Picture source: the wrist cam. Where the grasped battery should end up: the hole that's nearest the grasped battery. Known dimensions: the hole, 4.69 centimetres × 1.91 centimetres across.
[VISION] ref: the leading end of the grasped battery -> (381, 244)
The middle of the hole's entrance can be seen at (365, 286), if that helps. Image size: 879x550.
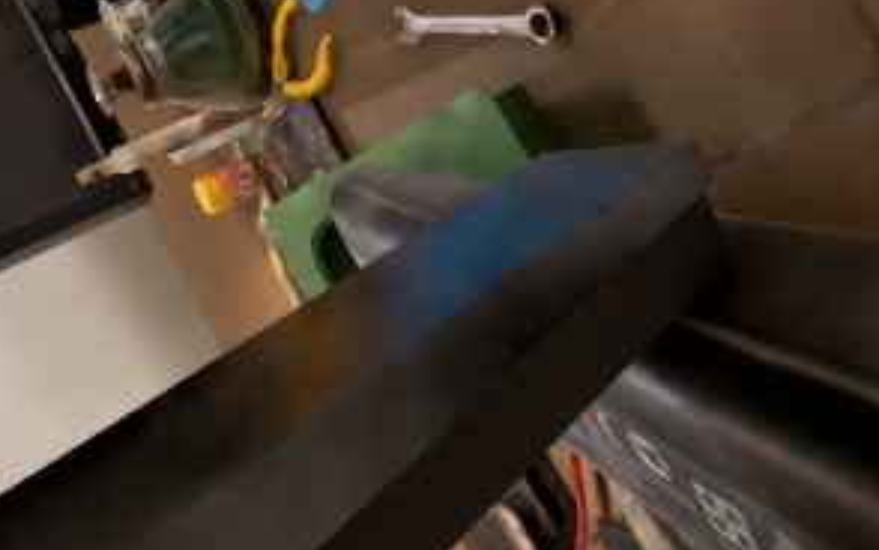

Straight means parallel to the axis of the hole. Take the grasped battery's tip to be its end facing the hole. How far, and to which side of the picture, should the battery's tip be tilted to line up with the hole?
18° to the right
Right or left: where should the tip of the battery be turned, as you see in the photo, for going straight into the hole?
right
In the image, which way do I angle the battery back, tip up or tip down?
Tip down
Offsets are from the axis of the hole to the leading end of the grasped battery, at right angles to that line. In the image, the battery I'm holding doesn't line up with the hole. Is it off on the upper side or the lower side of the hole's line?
upper
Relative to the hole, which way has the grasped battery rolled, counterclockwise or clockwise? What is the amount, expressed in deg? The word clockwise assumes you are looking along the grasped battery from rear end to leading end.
0°
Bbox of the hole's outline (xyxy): [311, 207, 432, 366]
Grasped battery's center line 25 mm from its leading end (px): (410, 258)
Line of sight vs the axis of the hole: 3°
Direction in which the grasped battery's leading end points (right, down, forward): [-0.33, 0.01, 0.95]
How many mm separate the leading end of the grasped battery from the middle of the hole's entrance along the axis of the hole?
Unclear from nearly end-on: probably 4 to 28 mm. A side view would settle it.
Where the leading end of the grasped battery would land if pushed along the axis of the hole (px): (381, 244)
